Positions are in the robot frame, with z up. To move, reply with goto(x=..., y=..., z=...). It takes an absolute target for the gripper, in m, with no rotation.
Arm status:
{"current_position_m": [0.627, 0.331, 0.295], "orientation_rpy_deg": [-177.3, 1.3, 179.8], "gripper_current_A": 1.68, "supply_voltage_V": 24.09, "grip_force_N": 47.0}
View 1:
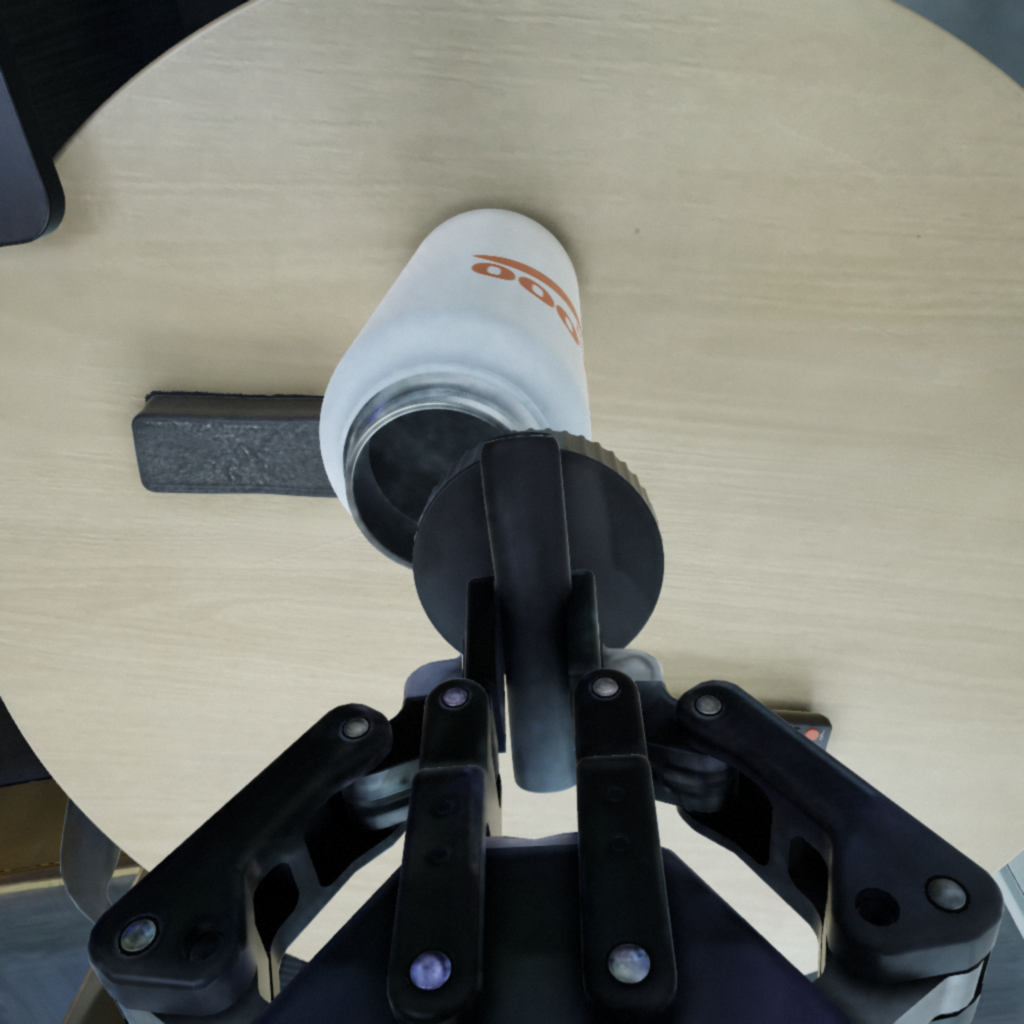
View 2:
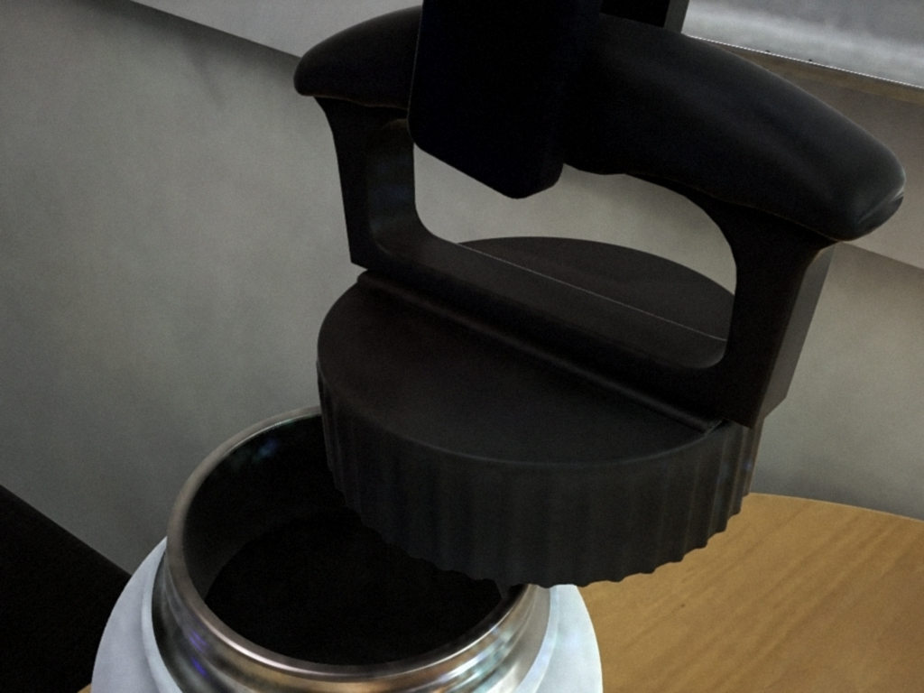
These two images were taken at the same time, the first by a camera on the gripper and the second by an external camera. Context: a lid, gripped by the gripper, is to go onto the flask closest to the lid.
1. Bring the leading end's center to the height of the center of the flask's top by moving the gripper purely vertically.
goto(x=0.627, y=0.331, z=0.286)

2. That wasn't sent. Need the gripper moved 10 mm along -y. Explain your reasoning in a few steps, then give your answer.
Now at [0.627, 0.331, 0.295]
Move by [0.000, -0.010, 0.000]
x: 0.627 + 0.000 = 0.627
y: 0.331 - 0.010 = 0.321
z: 0.295 + 0.000 = 0.295
Final answer: goto(x=0.627, y=0.321, z=0.295)
